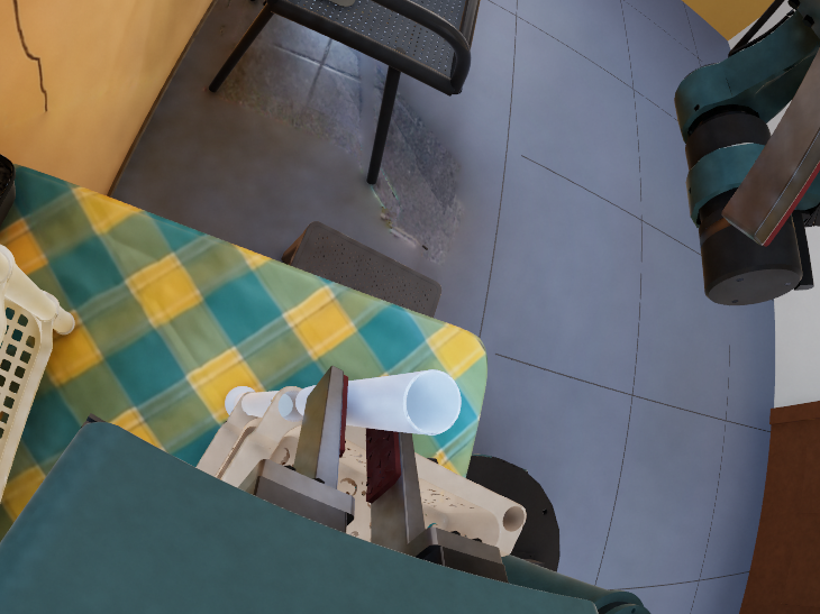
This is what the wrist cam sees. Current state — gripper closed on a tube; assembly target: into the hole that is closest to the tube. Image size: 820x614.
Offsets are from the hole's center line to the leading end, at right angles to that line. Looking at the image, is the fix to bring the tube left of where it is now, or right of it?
The fix is to bring it left.
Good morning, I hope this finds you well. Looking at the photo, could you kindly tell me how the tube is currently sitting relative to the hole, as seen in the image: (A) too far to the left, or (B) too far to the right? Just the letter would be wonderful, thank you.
B
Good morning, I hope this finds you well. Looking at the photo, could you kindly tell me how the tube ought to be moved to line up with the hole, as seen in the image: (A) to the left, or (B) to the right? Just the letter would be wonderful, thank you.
A
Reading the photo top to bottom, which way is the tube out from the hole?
Toward the top
